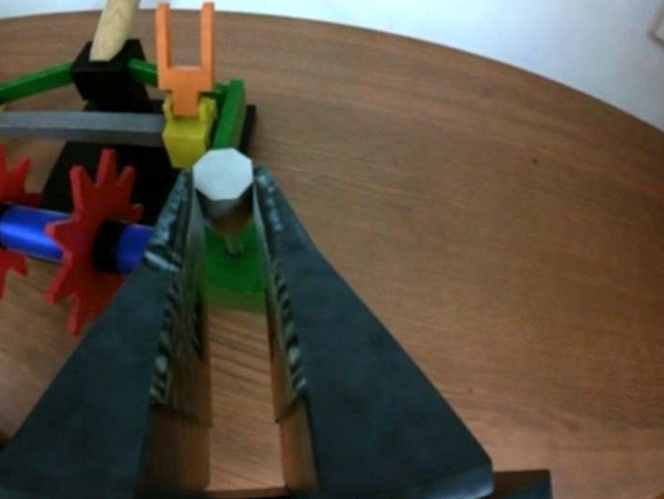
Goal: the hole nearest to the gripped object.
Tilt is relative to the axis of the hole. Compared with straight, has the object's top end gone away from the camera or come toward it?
Toward
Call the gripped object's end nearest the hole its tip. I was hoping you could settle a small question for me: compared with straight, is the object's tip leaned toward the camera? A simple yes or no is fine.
No
